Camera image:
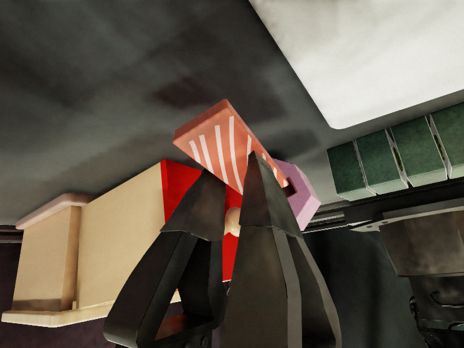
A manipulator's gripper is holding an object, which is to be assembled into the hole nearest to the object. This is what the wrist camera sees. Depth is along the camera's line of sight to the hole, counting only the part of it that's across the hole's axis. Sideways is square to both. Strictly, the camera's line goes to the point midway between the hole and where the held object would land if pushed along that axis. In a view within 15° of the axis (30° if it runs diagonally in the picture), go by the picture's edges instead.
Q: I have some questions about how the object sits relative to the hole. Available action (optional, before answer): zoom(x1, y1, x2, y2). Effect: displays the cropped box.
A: zoom(150, 50, 370, 270)
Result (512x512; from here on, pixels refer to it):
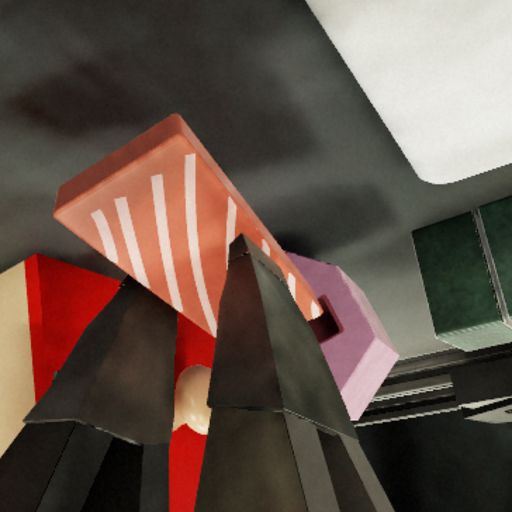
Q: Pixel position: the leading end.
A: (275, 322)
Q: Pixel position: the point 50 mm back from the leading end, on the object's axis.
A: (191, 239)
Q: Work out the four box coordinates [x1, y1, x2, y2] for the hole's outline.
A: [245, 296, 340, 374]
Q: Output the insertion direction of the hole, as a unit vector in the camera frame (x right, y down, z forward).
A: [0.48, 0.25, 0.84]
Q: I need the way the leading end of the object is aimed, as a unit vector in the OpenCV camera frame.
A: [0.44, 0.36, 0.82]
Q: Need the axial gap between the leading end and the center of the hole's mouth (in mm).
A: 28 mm
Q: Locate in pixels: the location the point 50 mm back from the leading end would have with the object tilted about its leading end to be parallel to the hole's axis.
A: (180, 269)
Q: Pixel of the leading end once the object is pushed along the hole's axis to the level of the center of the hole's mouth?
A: (309, 340)
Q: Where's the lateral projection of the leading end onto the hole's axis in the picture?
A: (255, 317)
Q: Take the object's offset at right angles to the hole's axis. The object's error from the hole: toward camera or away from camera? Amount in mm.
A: Toward camera, 6 mm.
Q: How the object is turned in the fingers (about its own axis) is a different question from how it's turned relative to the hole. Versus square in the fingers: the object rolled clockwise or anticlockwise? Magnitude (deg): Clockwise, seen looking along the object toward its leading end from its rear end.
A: Anticlockwise, 26°
